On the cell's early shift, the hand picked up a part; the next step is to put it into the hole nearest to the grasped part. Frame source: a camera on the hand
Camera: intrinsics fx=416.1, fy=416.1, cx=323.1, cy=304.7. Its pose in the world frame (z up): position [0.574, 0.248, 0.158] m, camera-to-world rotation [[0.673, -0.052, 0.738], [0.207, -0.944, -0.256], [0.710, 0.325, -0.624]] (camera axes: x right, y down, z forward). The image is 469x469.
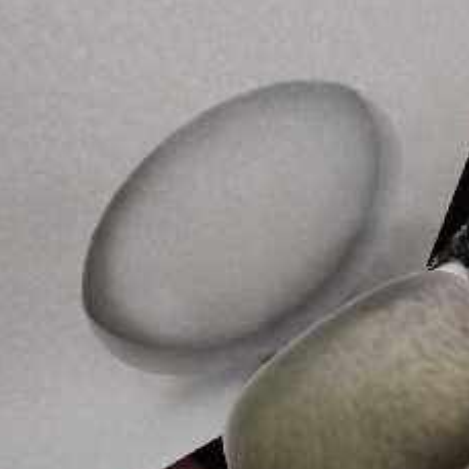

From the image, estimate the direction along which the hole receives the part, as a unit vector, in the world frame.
[0.00, 0.39, -0.92]
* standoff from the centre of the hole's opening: 9 mm
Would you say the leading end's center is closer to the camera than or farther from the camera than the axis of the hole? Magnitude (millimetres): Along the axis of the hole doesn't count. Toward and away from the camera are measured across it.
farther, 32 mm
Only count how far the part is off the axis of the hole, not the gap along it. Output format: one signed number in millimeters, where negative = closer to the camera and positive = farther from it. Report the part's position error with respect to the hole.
32
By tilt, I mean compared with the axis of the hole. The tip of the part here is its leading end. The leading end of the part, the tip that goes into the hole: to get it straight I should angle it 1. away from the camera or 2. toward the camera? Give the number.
1
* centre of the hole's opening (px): (272, 260)
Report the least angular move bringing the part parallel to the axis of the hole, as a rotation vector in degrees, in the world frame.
[-14, -11, -5]
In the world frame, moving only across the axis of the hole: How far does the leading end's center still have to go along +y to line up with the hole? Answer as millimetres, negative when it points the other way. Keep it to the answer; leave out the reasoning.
18
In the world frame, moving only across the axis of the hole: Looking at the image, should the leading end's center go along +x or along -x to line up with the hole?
-x
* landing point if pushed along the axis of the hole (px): (308, 310)
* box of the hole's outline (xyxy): [81, 80, 403, 375]
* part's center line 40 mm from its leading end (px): (400, 440)
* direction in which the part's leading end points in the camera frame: [-0.56, -0.81, 0.18]
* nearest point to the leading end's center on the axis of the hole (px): (291, 284)
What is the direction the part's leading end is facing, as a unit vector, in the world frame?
[-0.20, 0.60, -0.77]
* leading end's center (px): (324, 330)
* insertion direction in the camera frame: [-0.57, -0.67, 0.47]
